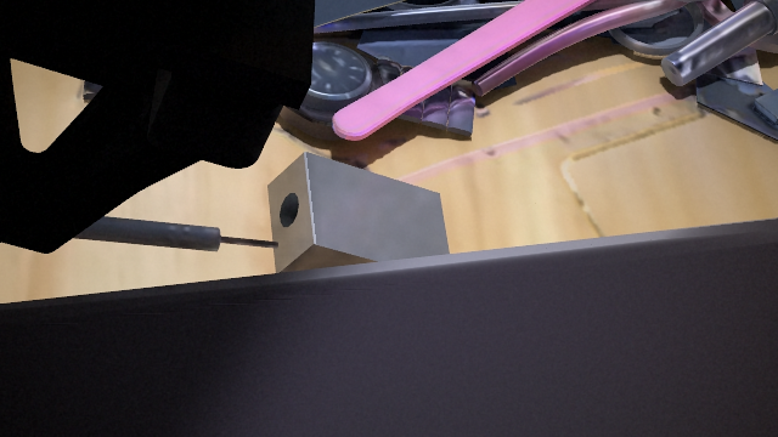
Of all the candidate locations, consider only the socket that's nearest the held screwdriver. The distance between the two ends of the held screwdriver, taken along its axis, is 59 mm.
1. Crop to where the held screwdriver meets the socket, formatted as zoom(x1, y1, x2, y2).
zoom(150, 150, 360, 360)
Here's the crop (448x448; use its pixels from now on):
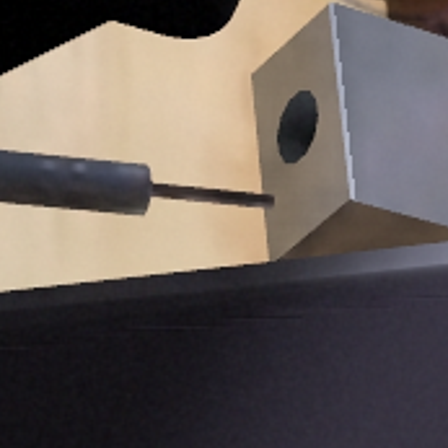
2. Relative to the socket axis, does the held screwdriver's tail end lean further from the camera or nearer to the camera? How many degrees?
12 degrees further
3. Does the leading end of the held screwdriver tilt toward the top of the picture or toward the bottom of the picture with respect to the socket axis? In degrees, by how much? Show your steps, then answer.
Leading end at (272, 202)
20 mm back along its center line: (93, 184)
If it were straight, that would be at (113, 159)
The difference has a component of 30.1 px toward the bottom of the picture
At about 9.47 px/mm, that's 30.1 / 9.47 = 3.2 mm
Its tail end leans asin(3.2 / 20) = 9° that way, so its leading end points toward the top of the picture
So: 9 degrees up
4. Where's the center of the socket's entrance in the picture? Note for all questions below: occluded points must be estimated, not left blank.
(297, 127)
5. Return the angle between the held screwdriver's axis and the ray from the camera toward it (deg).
72
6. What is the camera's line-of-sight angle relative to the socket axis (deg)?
60
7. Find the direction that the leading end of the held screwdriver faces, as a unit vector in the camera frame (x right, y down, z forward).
[0.92, 0.10, 0.38]
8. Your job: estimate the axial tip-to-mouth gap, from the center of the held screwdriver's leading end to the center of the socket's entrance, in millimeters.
1.4
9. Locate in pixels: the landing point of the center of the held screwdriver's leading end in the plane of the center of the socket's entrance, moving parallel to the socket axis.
(283, 204)
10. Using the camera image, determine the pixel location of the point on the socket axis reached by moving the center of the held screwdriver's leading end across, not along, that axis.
(286, 123)
